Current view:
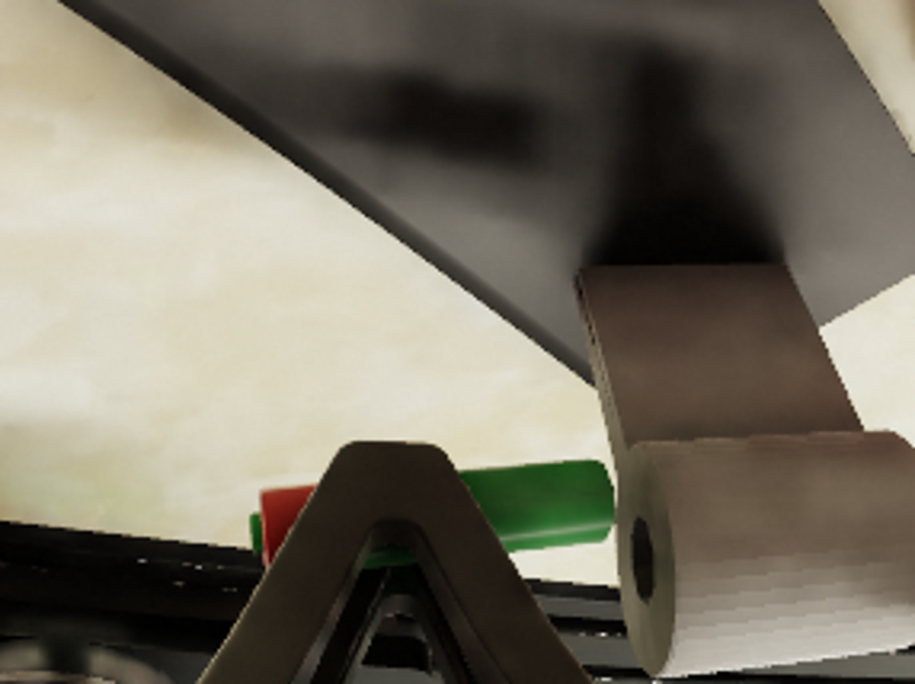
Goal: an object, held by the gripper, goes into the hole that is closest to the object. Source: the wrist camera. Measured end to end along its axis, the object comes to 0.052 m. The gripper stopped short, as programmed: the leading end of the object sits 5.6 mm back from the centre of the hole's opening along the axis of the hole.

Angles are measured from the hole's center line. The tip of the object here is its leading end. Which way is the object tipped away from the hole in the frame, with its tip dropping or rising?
rising

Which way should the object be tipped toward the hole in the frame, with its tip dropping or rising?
dropping

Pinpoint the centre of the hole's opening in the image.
(642,560)

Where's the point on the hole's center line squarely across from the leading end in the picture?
(606,563)

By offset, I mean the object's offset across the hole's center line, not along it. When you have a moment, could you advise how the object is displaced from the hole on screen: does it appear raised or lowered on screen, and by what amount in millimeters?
Raised, 10 mm

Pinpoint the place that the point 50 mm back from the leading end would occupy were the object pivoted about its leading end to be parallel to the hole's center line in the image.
(265,523)

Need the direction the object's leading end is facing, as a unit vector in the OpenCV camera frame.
[0.97, -0.10, 0.24]

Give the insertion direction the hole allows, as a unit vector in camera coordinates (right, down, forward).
[0.99, -0.07, 0.10]

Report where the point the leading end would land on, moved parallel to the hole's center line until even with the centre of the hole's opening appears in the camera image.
(637,497)

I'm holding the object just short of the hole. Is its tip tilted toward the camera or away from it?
Away from the camera.

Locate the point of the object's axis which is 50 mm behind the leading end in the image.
(264,532)
